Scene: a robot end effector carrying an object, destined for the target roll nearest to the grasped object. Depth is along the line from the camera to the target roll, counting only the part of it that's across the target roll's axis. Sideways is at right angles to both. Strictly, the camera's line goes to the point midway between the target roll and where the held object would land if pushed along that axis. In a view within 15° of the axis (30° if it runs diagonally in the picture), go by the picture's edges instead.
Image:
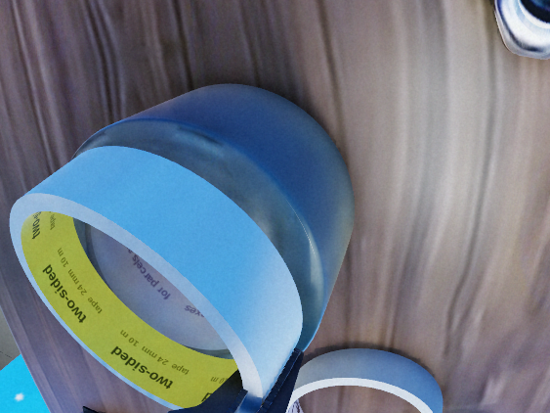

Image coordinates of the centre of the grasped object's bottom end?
(165, 274)

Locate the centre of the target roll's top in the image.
(169, 272)

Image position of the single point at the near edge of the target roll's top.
(265, 172)

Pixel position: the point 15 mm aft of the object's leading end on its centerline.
(137, 306)

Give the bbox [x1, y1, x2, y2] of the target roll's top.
[56, 121, 322, 383]

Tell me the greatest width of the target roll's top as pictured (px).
303

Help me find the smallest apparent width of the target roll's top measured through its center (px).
219

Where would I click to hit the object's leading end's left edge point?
(62, 178)

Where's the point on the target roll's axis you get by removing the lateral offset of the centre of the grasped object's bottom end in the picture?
(147, 293)

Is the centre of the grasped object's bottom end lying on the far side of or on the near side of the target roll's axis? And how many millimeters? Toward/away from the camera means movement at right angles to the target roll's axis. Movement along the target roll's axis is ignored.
13.4 mm to the near side

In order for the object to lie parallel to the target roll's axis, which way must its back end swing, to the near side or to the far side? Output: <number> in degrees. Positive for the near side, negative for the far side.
13

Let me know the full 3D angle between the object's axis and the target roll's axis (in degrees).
13
